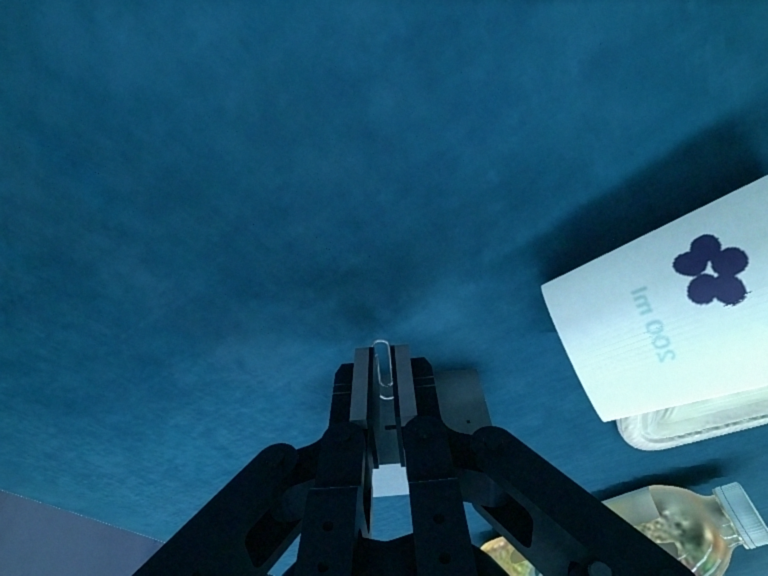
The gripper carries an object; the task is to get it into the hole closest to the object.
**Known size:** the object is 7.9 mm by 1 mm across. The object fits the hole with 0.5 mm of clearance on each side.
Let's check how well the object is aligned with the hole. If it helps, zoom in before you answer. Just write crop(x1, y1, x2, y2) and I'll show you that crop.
crop(300, 310, 440, 450)
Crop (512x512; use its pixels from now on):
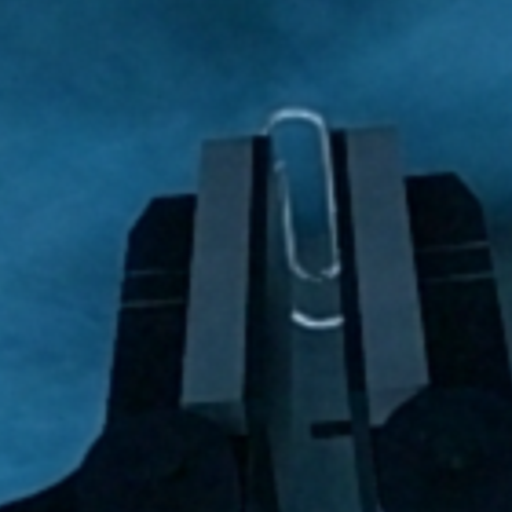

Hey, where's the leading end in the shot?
x=323, y=325

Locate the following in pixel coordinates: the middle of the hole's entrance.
x=348, y=428

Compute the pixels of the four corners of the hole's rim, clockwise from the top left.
x=308, y=422, x=386, y=417, x=388, y=433, x=310, y=438

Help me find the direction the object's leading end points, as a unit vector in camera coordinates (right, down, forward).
[0.10, 0.85, 0.51]

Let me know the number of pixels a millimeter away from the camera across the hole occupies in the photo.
7.9

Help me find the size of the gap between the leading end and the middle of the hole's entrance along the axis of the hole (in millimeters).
21.2 mm

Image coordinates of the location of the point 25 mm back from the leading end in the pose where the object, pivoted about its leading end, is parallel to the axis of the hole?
x=331, y=179

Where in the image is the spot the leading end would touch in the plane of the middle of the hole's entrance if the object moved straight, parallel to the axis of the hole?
x=318, y=430

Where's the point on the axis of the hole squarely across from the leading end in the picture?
x=356, y=323

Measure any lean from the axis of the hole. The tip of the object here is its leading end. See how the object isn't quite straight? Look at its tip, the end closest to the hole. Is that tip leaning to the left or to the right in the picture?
Right

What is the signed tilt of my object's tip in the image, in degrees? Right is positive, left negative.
7.8°

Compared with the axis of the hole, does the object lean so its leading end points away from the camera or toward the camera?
Toward

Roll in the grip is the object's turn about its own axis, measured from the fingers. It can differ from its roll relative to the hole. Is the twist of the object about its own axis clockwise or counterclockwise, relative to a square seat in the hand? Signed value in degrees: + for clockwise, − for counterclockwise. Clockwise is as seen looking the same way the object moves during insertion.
-0.4
